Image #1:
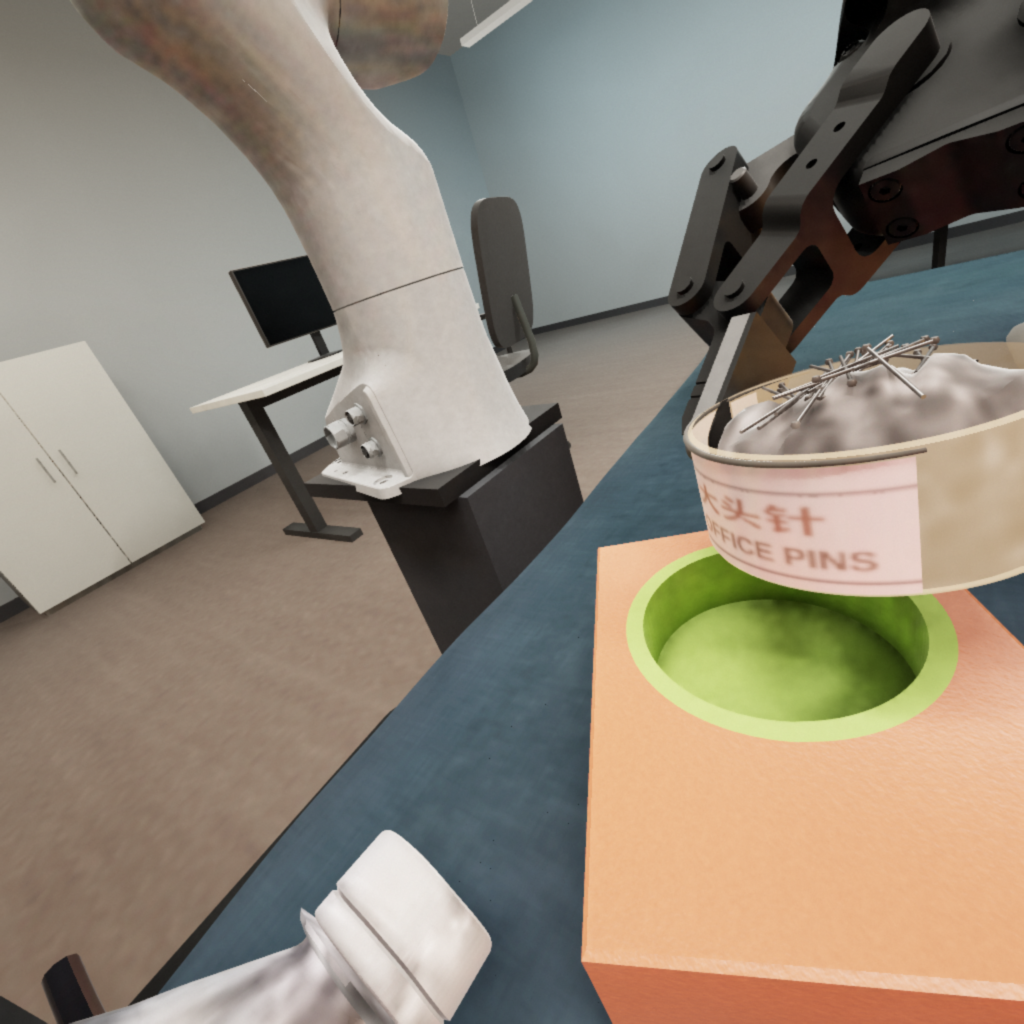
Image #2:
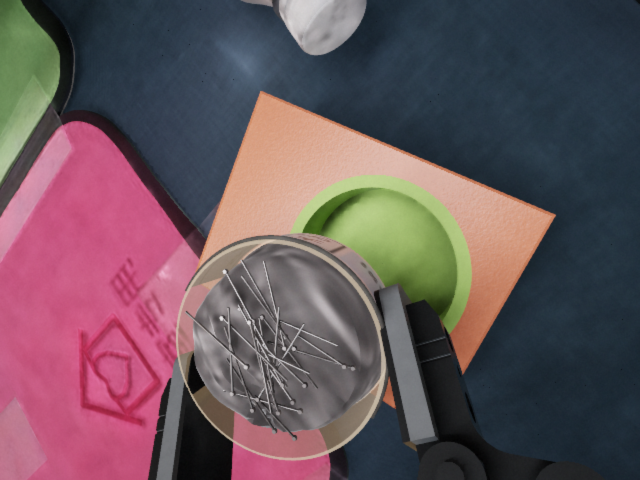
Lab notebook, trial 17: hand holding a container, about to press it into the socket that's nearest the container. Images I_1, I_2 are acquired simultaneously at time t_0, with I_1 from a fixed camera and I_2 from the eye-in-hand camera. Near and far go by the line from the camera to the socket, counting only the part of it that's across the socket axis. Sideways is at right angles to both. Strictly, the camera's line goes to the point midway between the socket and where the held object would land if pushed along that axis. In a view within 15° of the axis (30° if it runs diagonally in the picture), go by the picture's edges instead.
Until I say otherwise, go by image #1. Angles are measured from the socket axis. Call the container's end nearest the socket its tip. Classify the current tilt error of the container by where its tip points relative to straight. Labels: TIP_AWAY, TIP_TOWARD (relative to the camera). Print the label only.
TIP_TOWARD
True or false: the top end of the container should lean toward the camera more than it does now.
True
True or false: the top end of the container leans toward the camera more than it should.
False
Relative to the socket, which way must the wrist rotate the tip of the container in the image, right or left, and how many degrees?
Left, 4.0 degrees
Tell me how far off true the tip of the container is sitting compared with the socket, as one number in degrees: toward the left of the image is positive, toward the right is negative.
-4.0°
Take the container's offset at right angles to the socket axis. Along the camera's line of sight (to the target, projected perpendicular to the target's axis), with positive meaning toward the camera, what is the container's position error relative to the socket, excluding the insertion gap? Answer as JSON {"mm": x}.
{"mm": 1}
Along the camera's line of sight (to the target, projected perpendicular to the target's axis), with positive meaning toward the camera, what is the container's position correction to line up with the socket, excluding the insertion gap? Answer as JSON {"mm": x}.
{"mm": -1}
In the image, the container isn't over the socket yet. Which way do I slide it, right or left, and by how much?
Left, 19 mm
